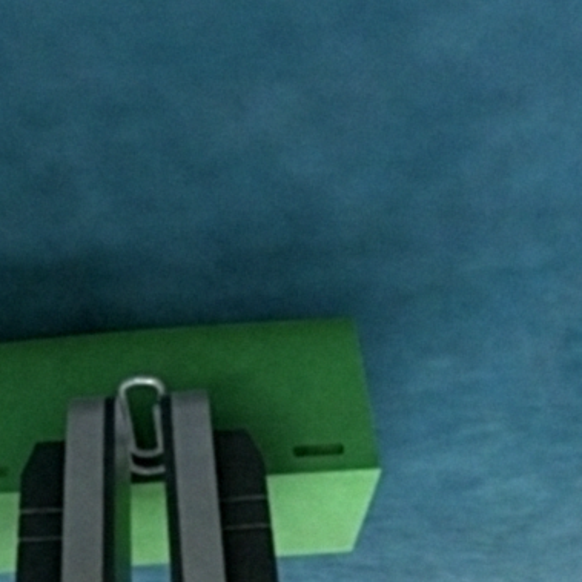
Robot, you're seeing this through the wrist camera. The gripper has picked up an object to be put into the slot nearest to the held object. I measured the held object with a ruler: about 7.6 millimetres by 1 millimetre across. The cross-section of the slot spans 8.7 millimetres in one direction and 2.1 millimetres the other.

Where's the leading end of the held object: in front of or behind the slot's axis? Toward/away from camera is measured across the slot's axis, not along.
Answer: in front
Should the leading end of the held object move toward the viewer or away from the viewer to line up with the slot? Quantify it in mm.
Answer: 2 mm away
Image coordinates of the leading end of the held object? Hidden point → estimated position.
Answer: (151, 472)
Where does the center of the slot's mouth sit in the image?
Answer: (148, 461)
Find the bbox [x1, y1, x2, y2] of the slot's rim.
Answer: [123, 453, 174, 468]
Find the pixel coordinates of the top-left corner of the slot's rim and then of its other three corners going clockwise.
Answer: (123, 457), (174, 453), (174, 465), (123, 468)
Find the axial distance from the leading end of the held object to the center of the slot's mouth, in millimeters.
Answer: 0
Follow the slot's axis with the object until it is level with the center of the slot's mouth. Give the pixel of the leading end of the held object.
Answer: (151, 472)
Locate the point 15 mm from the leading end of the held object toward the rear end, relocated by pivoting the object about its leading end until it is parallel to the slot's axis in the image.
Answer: (141, 428)
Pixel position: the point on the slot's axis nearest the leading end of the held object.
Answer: (148, 460)
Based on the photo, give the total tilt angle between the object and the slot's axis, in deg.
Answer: 1
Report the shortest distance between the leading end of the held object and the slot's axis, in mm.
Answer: 2
